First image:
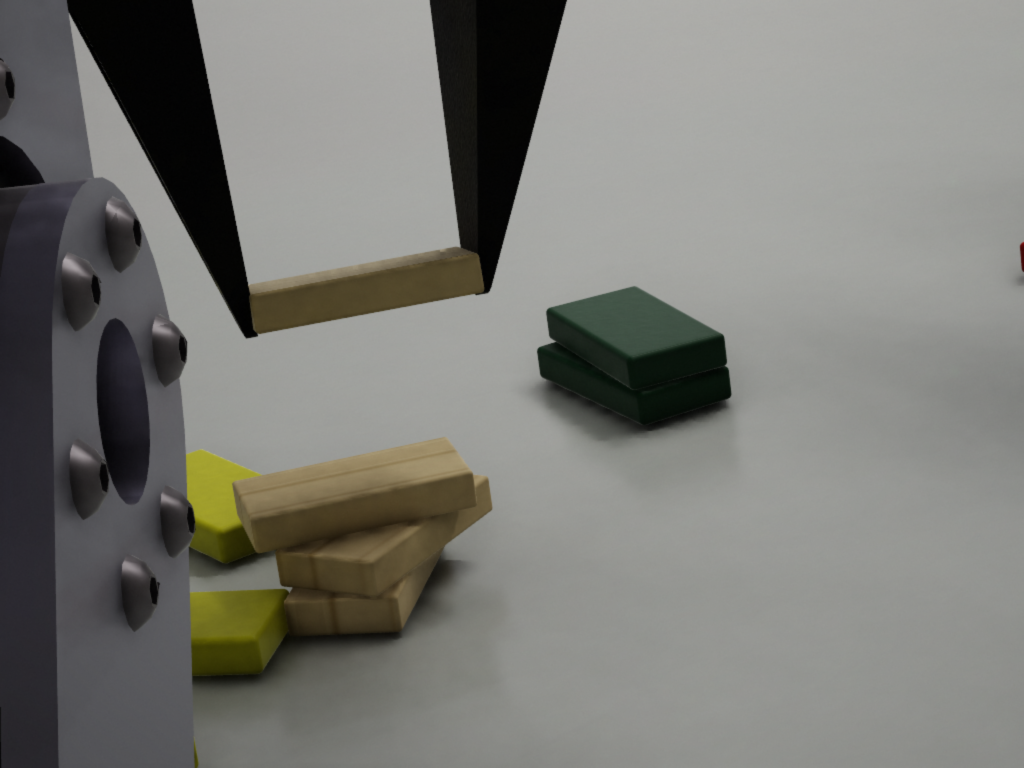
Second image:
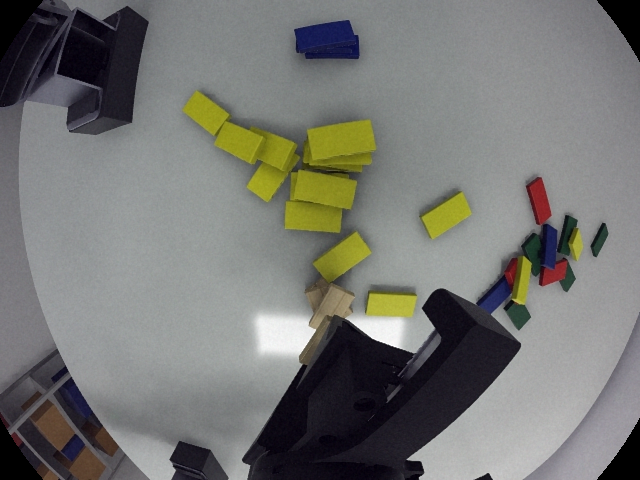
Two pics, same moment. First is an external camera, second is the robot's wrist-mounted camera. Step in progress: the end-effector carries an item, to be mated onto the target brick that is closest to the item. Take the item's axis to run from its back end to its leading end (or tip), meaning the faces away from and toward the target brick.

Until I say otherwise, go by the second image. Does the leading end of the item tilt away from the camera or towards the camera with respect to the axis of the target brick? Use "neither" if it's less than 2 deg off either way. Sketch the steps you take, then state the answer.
If it were straight, the item would be seen about 36° from end-on
It's seen about 42° from end-on
Its back end leans 42 - 36 = 6° away from the camera, so its leading end points towards the camera
Answer: towards

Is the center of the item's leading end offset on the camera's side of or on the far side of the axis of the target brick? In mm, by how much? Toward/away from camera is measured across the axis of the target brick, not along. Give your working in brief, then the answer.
The second image: leading end at (324, 340), target brick at (331, 312)
The first image: leading end at (363, 308), target brick at (350, 475)
Let g be the gap along the axis, d the offset away from the second image's camera, and s the offset to the right in the second image
s ≈ -4.0 mm
In the second image it looks 19.3 mm out along the axis: 0.49 g + 0.87 d + 0.02 s = 19.3
In the first image it looks 28.2 mm out along the axis: 0.94 g + 0.2 d + 0.29 s = 28.2
Solving: g = 30.1 mm, d = 5.3 mm
Answer: far side, 5.3 mm

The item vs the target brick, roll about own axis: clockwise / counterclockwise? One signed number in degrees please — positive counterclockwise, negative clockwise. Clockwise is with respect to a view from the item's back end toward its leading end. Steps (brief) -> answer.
Across its leading end, its midline runs from (311, 336) to (337, 344)
Matched to the target brick, that would run from (311, 336) to (338, 344)
So it's rolled about 2° clockwise
Answer: -2

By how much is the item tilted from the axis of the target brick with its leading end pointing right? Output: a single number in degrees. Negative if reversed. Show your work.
Leading end at (324, 340)
10 mm back along its center line: (327, 350)
If it were straight, that would be at (324, 349)
The difference has a component of 2.8 px right
At about 1.58 px/mm, that's 2.8 / 1.58 = 1.8 mm
Its back end leans asin(1.8 / 10) = 10° that way, so its leading end points left
Answer: -10
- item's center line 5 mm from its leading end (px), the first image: (358, 280)
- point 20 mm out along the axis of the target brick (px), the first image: (334, 369)
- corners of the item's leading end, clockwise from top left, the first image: (244, 324), (465, 283), (485, 292), (256, 335)
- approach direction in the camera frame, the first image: [0.13, 0.94, 0.33]
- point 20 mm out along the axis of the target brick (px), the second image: (331, 326)
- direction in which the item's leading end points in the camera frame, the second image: [-0.14, -0.32, 0.94]
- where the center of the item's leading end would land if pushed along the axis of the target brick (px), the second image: (325, 318)
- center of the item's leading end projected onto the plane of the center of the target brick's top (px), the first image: (388, 470)

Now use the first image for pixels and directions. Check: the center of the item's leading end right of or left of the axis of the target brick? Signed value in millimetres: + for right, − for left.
6.6

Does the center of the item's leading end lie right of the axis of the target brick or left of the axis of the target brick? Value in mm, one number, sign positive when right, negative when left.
6.6
